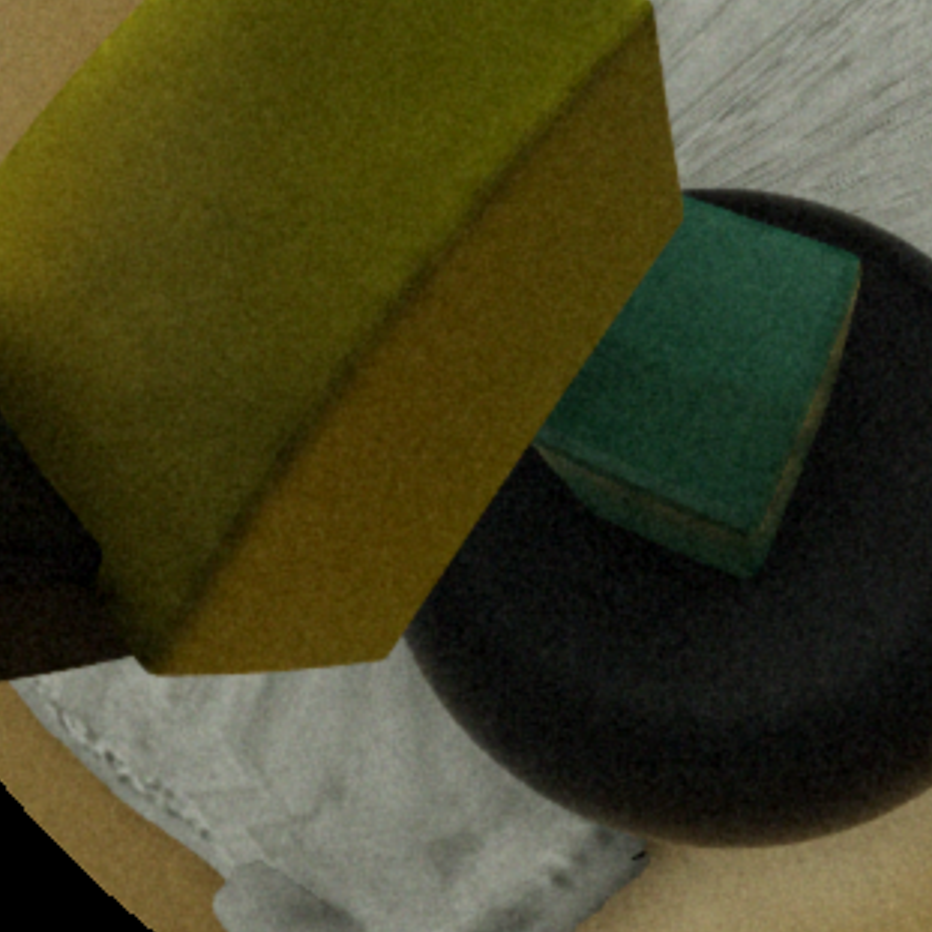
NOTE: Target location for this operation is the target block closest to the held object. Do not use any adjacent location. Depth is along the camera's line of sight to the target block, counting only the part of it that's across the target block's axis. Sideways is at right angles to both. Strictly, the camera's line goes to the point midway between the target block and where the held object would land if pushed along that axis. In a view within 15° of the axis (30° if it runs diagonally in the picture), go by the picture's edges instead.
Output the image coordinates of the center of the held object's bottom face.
(372, 313)

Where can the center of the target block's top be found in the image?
(696, 337)

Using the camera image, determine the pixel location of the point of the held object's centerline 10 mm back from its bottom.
(298, 247)

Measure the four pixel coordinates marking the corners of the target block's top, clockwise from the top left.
(660, 181), (865, 252), (751, 533), (510, 422)

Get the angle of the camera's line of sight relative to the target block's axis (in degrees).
27

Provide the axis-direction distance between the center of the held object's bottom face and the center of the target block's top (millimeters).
33.9

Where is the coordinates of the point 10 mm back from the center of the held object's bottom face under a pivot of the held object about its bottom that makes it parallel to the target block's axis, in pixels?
(306, 225)

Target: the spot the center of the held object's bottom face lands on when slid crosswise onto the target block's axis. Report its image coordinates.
(670, 134)

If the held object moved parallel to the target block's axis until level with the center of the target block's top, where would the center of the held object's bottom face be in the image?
(510, 466)

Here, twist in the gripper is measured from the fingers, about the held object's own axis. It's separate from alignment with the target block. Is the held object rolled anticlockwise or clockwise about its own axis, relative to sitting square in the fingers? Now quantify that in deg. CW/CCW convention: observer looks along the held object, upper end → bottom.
8° clockwise

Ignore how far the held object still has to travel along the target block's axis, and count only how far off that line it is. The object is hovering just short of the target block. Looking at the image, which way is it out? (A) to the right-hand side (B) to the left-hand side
B

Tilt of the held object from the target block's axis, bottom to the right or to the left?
Right

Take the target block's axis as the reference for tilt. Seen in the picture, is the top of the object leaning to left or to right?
left

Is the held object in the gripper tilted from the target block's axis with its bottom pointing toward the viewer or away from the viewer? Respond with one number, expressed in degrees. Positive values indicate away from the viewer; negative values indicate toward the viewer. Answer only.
+7

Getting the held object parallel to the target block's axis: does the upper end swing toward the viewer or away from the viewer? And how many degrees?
7° away

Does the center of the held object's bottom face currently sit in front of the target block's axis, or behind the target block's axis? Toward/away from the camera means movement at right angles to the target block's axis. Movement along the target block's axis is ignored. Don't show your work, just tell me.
In front

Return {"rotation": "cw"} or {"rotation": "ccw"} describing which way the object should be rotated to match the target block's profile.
{"rotation": "ccw"}

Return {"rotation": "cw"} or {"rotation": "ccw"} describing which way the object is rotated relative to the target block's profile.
{"rotation": "cw"}
